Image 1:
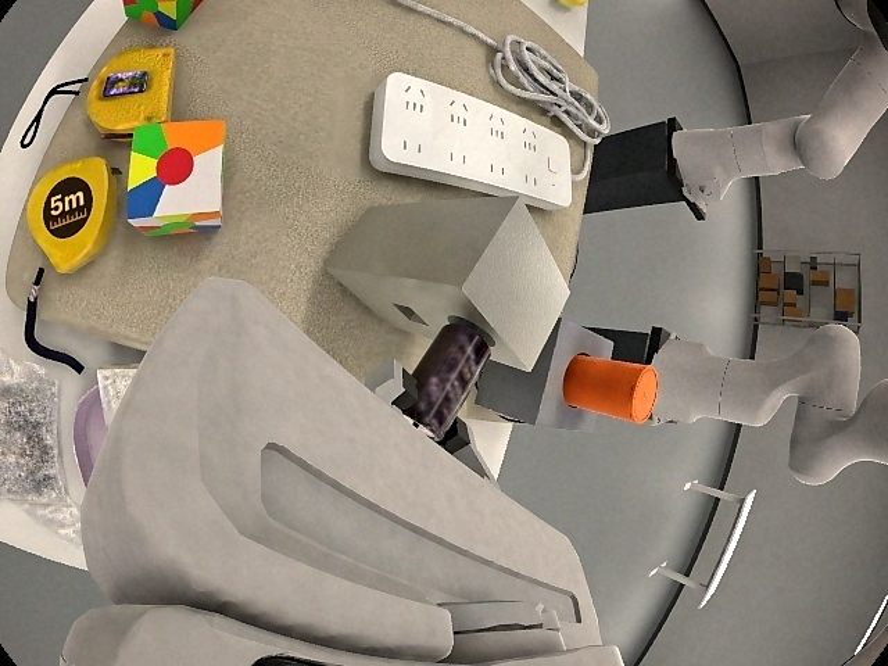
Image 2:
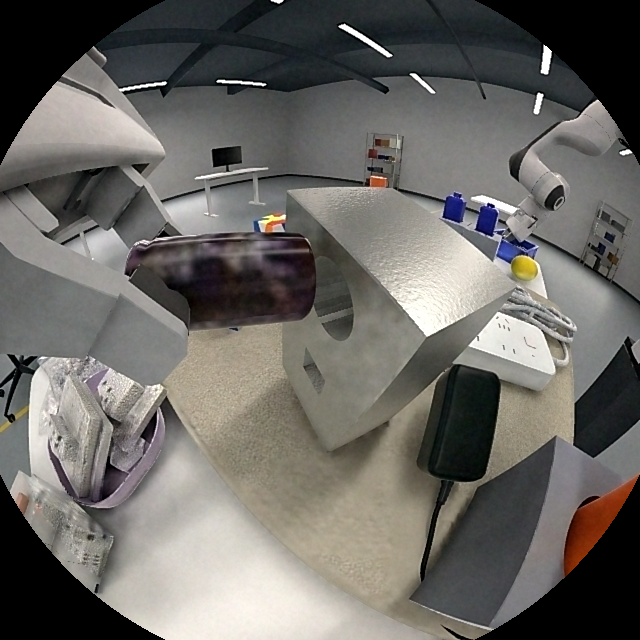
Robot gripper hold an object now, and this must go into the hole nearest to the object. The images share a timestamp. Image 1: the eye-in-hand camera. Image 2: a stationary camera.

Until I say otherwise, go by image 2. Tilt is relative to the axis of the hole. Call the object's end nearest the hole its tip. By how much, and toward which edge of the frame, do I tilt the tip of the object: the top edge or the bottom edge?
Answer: 11° toward the top edge
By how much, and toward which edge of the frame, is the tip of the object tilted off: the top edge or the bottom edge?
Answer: 11° toward the bottom edge
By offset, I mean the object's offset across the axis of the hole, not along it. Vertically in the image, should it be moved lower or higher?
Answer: Lower
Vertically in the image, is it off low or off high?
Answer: High
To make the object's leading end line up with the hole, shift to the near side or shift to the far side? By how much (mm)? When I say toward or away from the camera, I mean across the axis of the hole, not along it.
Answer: far side, 0.7 mm
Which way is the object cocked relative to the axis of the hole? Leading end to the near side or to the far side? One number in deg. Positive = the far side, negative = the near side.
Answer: 0
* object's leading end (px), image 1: (467, 340)
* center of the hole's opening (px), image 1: (471, 331)
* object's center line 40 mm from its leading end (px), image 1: (425, 408)
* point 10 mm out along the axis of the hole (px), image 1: (461, 347)
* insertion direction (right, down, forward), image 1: [0.51, -0.82, 0.25]
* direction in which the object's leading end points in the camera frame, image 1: [0.50, -0.76, 0.42]
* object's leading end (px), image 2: (301, 276)
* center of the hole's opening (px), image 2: (328, 299)
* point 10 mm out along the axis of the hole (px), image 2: (301, 307)
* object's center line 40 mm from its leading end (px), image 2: (170, 285)
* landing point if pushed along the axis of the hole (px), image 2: (322, 271)
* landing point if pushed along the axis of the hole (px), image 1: (474, 327)
